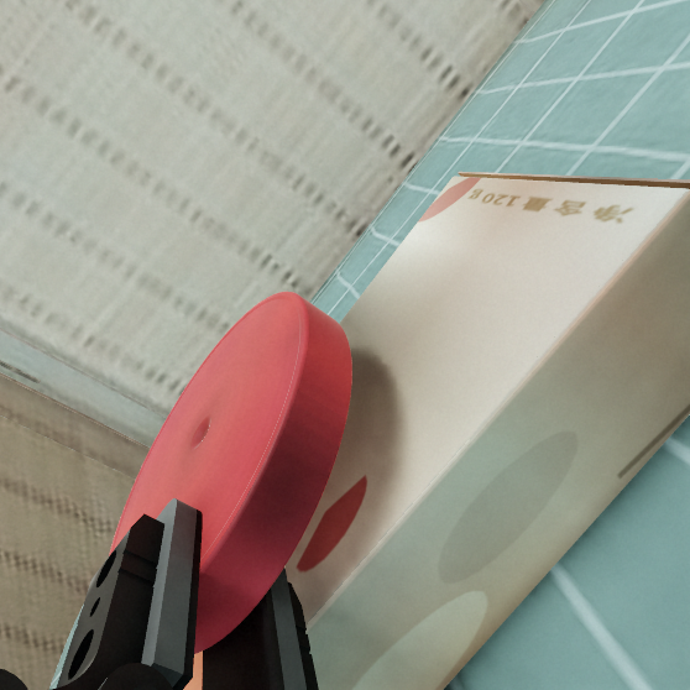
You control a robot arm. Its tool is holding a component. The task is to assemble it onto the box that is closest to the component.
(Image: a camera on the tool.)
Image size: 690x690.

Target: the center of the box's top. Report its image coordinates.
(300, 464)
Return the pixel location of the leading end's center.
(242, 454)
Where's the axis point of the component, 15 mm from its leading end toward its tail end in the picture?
(200, 432)
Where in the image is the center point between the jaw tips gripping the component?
(203, 579)
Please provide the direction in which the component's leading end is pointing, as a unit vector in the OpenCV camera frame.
[0.79, 0.54, 0.30]
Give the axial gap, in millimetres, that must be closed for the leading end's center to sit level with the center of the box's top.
19 mm
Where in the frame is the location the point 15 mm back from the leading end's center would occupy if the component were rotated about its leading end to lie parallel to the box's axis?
(200, 432)
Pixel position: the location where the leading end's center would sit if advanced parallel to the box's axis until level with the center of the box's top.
(292, 481)
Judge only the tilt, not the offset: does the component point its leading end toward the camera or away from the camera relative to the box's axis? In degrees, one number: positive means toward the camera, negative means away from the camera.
1
